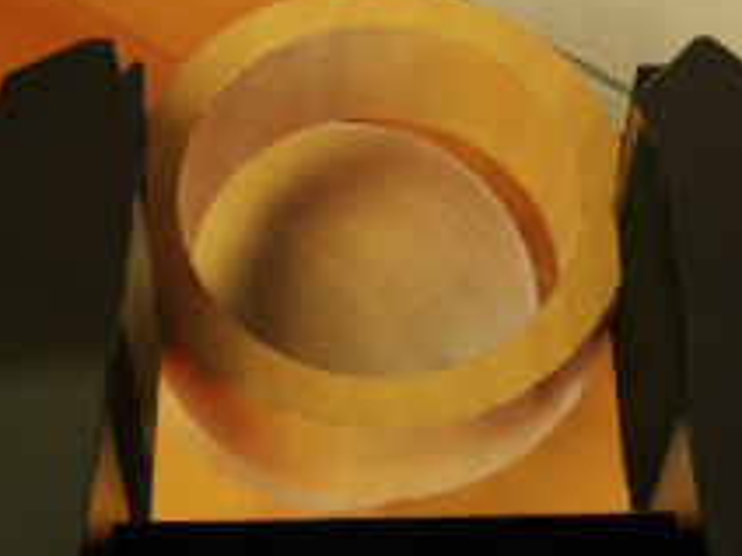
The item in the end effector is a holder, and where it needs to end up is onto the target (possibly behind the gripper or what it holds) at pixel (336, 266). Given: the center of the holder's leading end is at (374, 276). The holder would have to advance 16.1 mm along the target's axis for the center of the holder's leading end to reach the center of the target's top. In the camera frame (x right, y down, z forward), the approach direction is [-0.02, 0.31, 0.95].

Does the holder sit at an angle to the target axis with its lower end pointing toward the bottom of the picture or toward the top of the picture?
Down
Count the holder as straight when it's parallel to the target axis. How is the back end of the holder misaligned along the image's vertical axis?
Tilted up
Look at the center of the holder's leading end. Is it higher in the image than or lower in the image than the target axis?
Lower
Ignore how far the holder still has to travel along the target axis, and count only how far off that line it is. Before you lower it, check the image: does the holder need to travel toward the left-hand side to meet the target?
Yes
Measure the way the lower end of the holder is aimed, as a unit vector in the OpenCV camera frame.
[0.00, 0.53, 0.85]
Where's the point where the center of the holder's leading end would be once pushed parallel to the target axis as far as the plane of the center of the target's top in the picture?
(368, 314)
